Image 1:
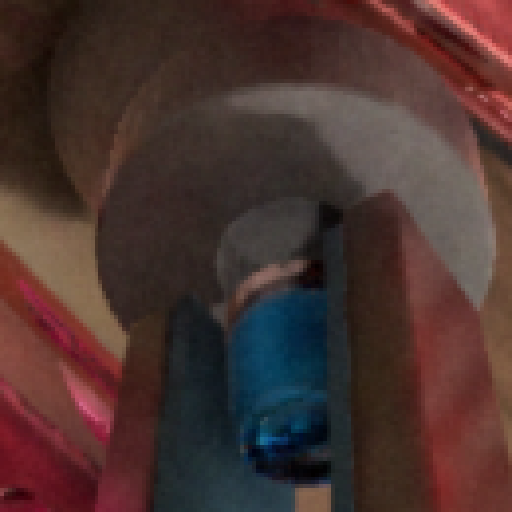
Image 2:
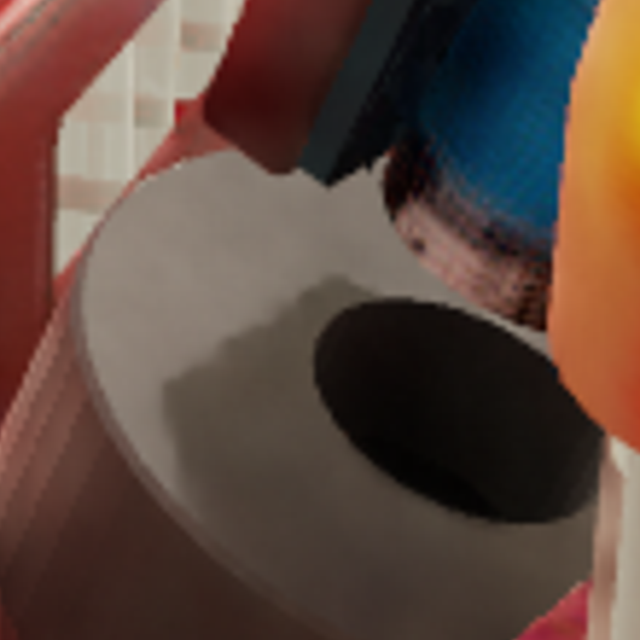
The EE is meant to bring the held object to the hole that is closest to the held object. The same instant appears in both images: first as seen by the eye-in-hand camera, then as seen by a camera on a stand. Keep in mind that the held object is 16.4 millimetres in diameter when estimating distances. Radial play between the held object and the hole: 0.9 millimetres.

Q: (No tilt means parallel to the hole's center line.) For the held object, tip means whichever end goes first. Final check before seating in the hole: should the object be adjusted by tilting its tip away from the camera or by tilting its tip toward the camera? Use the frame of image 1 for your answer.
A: It should be adjusted by tilting its tip 3° away from the camera.
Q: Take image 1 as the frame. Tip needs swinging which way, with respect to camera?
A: Away from the camera.
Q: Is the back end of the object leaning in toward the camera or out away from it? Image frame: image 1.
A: away
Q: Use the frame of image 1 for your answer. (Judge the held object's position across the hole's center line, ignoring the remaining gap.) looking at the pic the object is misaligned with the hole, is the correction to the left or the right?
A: to the left
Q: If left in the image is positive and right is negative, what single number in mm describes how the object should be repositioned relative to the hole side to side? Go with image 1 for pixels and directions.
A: +0.8 mm
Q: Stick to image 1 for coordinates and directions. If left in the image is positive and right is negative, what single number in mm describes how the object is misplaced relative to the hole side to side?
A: -0.8 mm
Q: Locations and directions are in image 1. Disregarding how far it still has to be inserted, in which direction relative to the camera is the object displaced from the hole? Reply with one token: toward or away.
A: toward
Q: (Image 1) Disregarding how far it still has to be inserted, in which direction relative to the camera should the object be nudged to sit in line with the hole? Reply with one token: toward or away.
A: away
